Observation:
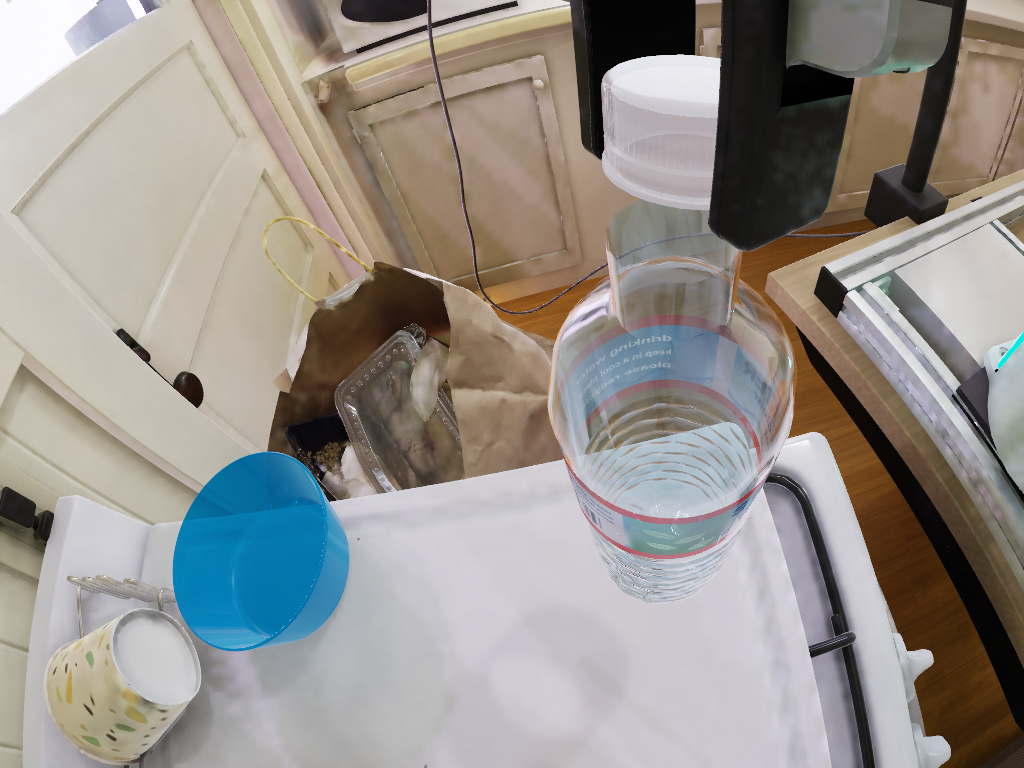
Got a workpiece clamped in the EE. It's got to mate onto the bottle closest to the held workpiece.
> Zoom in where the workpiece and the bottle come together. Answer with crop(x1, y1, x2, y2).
crop(520, 0, 890, 370)
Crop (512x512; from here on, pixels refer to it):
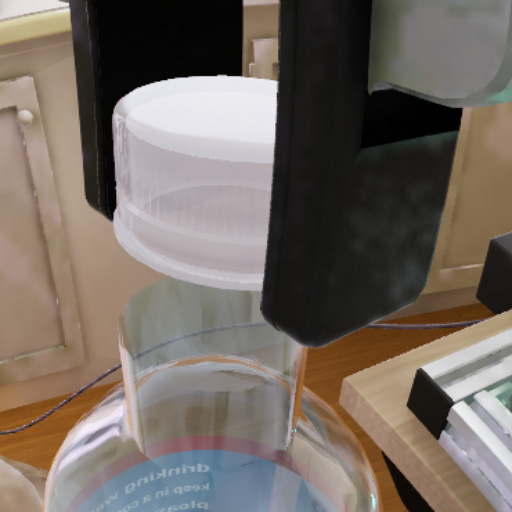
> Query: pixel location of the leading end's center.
(235, 226)
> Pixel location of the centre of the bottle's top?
(212, 323)
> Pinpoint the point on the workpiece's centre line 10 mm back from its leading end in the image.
(238, 146)
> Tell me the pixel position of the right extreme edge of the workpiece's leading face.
(355, 237)
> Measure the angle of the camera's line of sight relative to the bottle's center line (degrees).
50
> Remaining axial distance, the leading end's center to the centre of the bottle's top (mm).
13.5 mm
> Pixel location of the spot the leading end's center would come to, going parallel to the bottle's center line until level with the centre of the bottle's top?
(236, 315)
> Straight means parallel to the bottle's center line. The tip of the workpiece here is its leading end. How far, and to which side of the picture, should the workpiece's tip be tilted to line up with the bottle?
3° to the right
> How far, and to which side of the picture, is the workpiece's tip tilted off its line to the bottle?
3° to the left
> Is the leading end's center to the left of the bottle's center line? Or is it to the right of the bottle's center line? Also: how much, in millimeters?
3.0 mm right
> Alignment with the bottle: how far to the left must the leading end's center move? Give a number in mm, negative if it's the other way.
3.0
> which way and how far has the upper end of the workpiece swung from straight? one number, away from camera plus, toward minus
+5°
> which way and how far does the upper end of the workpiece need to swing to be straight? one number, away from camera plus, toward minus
-5°
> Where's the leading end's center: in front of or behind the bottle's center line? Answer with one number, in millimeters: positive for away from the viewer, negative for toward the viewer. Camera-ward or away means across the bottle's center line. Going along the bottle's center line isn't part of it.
1.8
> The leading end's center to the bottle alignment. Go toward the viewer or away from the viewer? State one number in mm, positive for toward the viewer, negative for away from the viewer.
1.8
